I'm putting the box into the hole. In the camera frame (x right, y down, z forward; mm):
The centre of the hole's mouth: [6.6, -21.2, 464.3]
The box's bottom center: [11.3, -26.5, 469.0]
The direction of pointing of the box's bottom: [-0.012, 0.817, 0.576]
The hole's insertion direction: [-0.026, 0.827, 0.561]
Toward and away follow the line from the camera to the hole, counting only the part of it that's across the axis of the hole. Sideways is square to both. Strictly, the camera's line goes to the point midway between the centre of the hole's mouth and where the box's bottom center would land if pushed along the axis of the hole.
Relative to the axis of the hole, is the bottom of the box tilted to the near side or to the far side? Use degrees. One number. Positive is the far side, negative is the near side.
1

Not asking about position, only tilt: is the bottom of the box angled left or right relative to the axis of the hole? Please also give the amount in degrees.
Right, 1°

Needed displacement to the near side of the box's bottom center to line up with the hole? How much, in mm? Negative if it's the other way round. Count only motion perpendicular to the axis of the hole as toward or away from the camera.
7.1

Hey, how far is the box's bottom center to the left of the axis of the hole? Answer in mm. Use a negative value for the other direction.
-4.4
